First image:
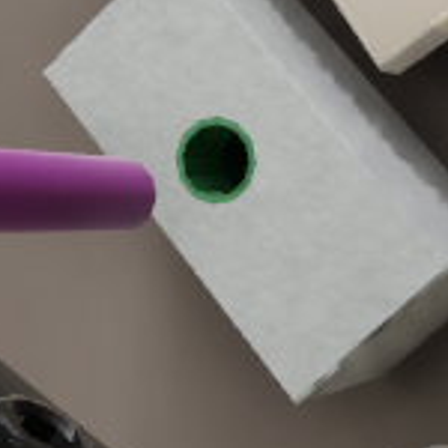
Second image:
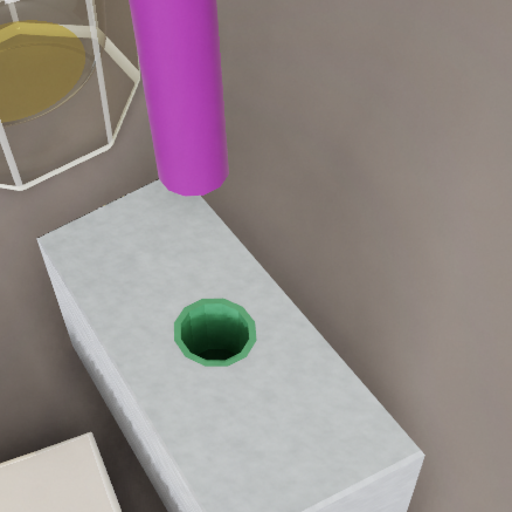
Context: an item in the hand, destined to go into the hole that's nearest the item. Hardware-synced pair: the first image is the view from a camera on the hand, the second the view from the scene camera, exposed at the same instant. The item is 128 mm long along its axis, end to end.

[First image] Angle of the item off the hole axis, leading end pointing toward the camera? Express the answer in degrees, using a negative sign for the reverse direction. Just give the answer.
0
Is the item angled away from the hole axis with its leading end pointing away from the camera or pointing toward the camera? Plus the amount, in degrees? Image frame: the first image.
0°
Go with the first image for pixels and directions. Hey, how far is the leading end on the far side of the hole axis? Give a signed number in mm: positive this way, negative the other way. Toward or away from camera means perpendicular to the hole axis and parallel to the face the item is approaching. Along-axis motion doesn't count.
-2
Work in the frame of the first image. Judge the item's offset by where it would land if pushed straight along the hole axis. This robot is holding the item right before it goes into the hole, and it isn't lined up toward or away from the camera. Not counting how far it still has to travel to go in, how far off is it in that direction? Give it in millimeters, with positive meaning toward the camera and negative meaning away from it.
+2 mm
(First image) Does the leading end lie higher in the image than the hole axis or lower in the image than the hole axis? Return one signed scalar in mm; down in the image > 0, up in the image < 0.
4
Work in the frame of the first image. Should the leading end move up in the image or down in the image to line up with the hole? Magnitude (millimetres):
4 mm up
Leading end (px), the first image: (123, 194)
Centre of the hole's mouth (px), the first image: (215, 160)
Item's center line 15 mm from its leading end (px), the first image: (61, 193)
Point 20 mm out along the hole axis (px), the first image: (149, 158)
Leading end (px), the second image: (193, 169)
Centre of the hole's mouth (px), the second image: (214, 331)
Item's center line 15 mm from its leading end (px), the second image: (182, 81)
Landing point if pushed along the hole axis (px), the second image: (206, 305)
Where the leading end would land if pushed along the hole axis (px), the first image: (227, 192)
